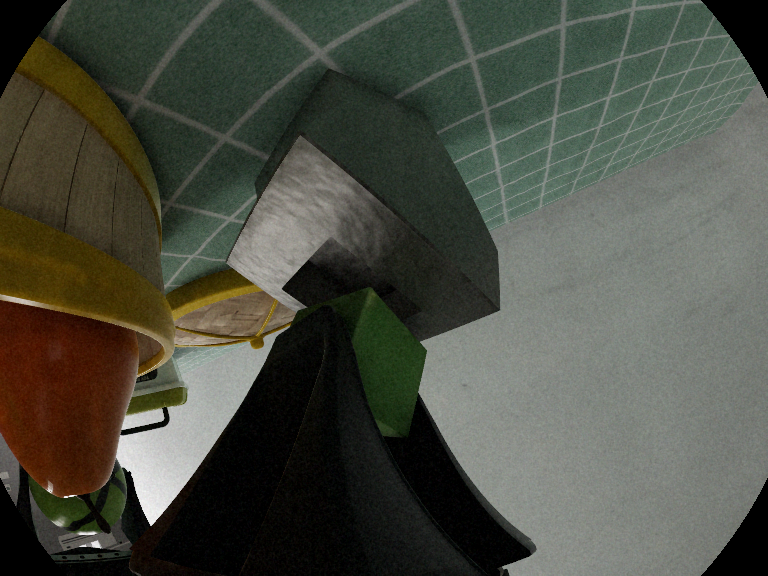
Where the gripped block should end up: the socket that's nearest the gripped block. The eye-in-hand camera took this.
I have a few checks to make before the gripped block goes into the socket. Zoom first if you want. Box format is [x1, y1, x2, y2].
[170, 80, 510, 420]
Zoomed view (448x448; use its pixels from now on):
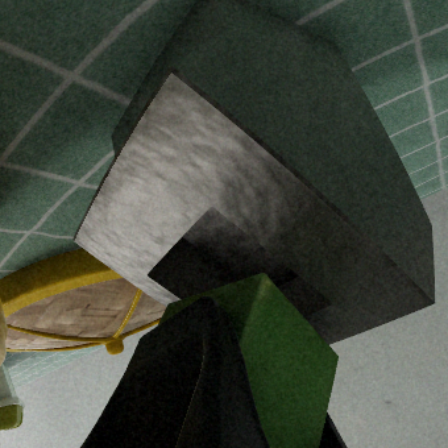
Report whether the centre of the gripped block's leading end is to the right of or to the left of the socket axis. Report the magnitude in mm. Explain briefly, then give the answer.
Leading end at (252, 328), socket at (231, 288)
Gap along the axis ≈ 5.8 mm
Pushed straight in, it lands at (258, 311)
Its miss has a component of 33.2 px to the right
Scale that way ≈ 3.79 px/mm
Offset = 33.2 / 3.79 = 8.8 mm
Final answer: Right, 8.8 mm
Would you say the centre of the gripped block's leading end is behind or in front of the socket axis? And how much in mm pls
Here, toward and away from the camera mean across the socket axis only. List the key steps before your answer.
Leading end at (252, 328), socket at (231, 288)
Gap along the axis ≈ 5.8 mm
Pushed straight in, it lands at (258, 311)
Its miss has a component of 12.3 px away from the viewer
Scale that way ≈ 2.15 px/mm
Offset = 12.3 / 2.15 = 5.7 mm
Final answer: Behind, 5.7 mm
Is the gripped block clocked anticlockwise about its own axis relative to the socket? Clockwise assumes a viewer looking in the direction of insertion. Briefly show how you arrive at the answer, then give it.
Across its leading end, its midline runs from (210, 286) to (287, 363)
Matched to the socket, that would run from (200, 291) to (298, 360)
So it's rolled about 14° clockwise
Final answer: No
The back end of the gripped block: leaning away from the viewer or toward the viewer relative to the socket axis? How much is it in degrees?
Toward, 1°
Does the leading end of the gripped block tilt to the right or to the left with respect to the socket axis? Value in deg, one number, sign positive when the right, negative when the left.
+1
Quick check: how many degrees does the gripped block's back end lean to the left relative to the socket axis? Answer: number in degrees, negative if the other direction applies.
+1
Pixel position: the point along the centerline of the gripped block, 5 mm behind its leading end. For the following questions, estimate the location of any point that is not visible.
(246, 344)
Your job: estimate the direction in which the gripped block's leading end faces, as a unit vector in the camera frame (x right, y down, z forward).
[0.25, -0.71, 0.65]
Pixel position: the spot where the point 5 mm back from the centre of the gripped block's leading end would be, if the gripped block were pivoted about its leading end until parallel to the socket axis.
(246, 344)
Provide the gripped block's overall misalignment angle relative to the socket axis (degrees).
1°
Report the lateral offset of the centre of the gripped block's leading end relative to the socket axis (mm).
10.5 mm
